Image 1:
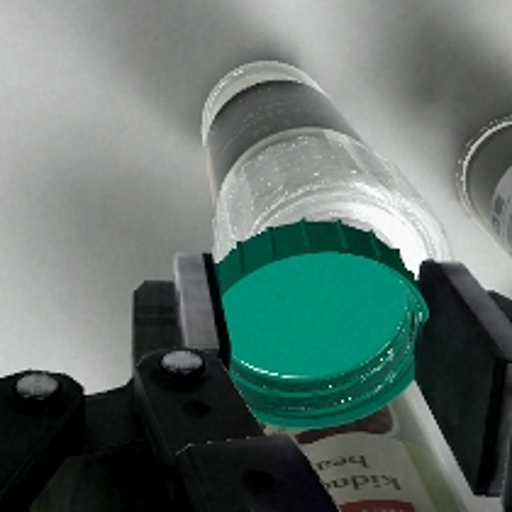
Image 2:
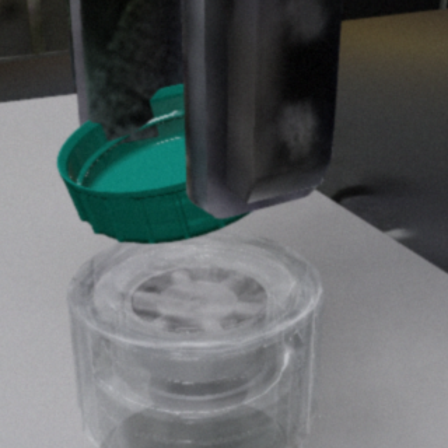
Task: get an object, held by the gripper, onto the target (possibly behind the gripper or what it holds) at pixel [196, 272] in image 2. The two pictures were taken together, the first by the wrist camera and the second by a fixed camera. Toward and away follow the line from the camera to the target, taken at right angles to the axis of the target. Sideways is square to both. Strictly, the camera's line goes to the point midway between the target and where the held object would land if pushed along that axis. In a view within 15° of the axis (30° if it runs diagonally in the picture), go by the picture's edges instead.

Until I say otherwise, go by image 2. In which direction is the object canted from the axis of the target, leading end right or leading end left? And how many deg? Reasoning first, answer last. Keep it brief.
Leading end at (185, 186)
10 mm back along its center line: (171, 139)
If it were straight, that would be at (183, 135)
The difference has a component of 12.6 px left
At about 5.62 px/mm, that's 12.6 / 5.62 = 2.2 mm
Its rear end leans asin(2.2 / 10) = 13° that way, so its leading end points right
=> 13° right
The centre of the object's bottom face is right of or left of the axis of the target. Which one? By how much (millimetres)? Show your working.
Leading end at (185, 186), target at (196, 272)
Gap along the axis ≈ 13.0 mm
Pushed straight on, it lands at (186, 249)
Its miss has a component of 9.9 px left
Scale that way ≈ 5.33 px/mm
Offset = 9.9 / 5.33 = 1.9 mm
=> 1.9 mm left
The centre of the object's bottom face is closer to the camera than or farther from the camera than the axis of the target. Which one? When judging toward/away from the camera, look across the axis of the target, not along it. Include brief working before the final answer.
Image 2: leading end at (185, 186), target at (196, 272)
Image 1: leading end at (305, 301), target at (339, 287)
Let g be the gap along the axis, d the offset away from image 2's camera, and s the offset to the right in image 2
s ≈ -1.9 mm
In image 2 it looks 15.8 mm out along the axis: 0.88 g + 0.47 d = 15.8
In image 1 it looks -0.1 mm out along the axis: 0.45 g - 0.74 d - 0.5 s = -0.1
Solving: g = 13.0 mm, d = 9.3 mm
=> farther
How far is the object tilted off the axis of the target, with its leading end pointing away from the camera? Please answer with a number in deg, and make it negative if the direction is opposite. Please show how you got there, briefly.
If it were straight, the object would be seen about 68° from end-on
It's seen about 61° from end-on
Its rear end leans 68 - 61 = 7° closer to the camera, so its leading end points farther from the camera
=> 7
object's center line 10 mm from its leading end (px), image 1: (313, 339)
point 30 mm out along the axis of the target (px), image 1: (373, 363)
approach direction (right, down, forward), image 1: [0.02, -0.27, 0.96]
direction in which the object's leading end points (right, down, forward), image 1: [0.02, -0.52, 0.86]
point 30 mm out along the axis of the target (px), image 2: (194, 111)
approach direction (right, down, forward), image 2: [-0.01, 0.89, 0.46]
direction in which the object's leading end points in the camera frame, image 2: [0.20, 0.79, 0.58]
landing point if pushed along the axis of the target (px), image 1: (295, 272)
